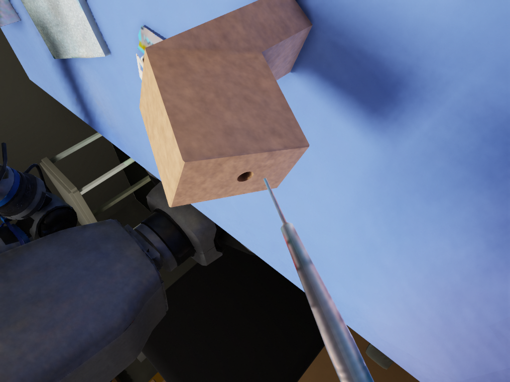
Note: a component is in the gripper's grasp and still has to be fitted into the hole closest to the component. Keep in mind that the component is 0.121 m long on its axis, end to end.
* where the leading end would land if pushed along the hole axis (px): [259, 165]
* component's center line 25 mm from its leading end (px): [293, 241]
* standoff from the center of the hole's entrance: 5.6 mm
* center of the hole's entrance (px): [245, 176]
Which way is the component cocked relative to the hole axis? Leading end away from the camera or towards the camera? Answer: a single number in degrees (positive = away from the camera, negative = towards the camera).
0
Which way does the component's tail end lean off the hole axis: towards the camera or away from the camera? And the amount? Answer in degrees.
0°
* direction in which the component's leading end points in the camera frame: [-0.37, -0.85, 0.38]
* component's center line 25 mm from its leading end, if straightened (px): [292, 242]
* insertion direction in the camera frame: [-0.36, -0.86, 0.38]
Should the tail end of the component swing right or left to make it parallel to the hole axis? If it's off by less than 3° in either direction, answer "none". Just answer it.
none
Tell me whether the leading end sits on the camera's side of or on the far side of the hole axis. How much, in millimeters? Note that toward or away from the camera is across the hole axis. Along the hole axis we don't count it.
4.1 mm to the camera's side
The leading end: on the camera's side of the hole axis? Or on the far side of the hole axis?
camera's side
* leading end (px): [264, 178]
